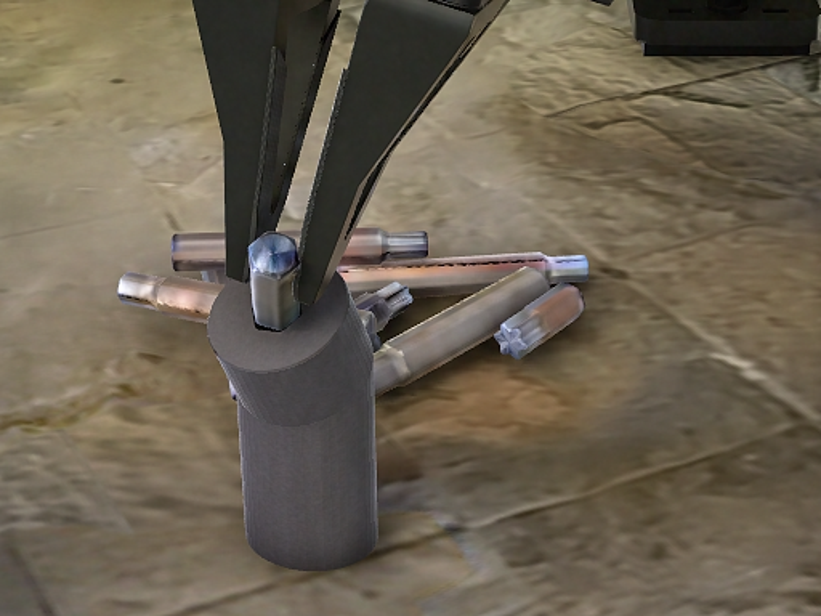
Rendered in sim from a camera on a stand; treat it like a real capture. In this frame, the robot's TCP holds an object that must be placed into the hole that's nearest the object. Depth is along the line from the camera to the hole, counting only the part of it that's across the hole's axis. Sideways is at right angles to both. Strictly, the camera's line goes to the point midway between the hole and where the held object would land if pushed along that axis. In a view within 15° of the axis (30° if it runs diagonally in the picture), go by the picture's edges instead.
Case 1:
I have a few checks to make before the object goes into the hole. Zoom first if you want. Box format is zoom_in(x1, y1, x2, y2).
zoom_in(130, 180, 350, 400)
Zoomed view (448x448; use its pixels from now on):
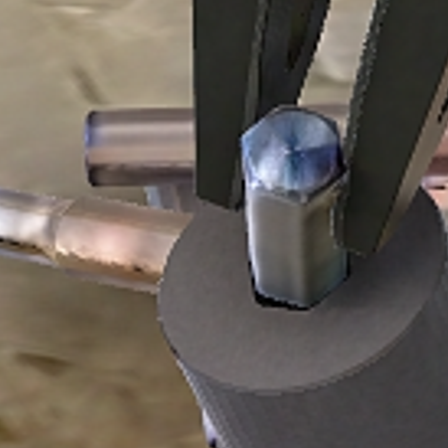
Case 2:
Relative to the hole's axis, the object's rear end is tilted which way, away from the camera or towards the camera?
Towards
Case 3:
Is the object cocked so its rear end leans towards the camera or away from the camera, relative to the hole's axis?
Towards
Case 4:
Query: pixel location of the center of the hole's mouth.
(300, 268)
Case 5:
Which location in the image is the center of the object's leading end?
(298, 263)
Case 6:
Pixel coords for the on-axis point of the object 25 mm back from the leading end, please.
(294, 169)
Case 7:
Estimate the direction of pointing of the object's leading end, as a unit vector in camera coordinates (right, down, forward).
[-0.05, 0.38, 0.92]
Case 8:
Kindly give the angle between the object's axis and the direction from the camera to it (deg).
22°
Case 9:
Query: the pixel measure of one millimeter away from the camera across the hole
6.8
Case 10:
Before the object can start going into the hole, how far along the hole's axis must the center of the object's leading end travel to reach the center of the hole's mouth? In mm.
1.9 mm
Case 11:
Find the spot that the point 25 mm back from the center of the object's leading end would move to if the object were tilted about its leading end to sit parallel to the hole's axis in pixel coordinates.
(226, 114)
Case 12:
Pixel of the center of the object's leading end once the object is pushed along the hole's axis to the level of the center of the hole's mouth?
(303, 273)
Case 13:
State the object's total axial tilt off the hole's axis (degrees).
24°
